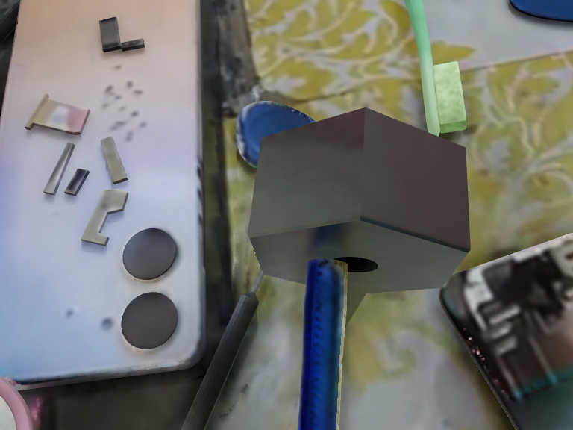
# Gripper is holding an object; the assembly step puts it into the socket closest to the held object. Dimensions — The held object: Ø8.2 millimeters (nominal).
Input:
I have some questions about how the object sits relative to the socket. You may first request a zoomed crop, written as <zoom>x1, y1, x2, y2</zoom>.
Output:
<zoom>230, 180, 470, 420</zoom>
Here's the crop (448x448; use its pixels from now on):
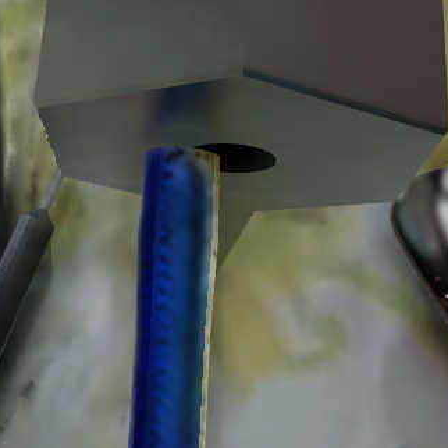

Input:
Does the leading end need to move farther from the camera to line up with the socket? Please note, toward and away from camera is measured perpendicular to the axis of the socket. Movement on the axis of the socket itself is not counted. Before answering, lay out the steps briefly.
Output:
Leading end at [182, 156], socket at [230, 158]
Gap along the axis ≈ 1.3 mm
Pushed straight in, it lands at [183, 144]
Its miss has a component of 10.8 px closer to the camera
Scale that way ≈ 2.99 px/mm
Offset = 10.8 / 2.99 = 3.6 mm
Answer: yes

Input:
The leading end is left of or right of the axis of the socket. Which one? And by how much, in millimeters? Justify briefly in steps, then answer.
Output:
Leading end at [182, 156], socket at [230, 158]
Gap along the axis ≈ 1.3 mm
Pushed straight in, it lands at [183, 144]
Its miss has a component of 47.8 px left
Scale that way ≈ 9.28 px/mm
Offset = 47.8 / 9.28 = 5.2 mm
Answer: left, 5.2 mm

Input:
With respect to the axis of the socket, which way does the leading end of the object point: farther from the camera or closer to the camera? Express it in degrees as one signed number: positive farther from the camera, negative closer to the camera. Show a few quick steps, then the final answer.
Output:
Leading end at [182, 156]
20 mm back along its center line: [171, 351]
If it were straight, that would be at [168, 350]
The difference has a component of 2.1 px farther from the camera
At about 1.33 px/mm, that's 2.1 / 1.33 = 1.6 mm
Its back end leans asin(1.6 / 20) = 5° that way, so its leading end points closer to the camera
Answer: -5

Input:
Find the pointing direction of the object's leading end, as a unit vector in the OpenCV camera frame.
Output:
[0.08, -0.94, 0.33]

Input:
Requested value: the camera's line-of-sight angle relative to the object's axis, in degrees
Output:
76°

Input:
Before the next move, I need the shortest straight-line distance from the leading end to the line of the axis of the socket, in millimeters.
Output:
6.3 mm
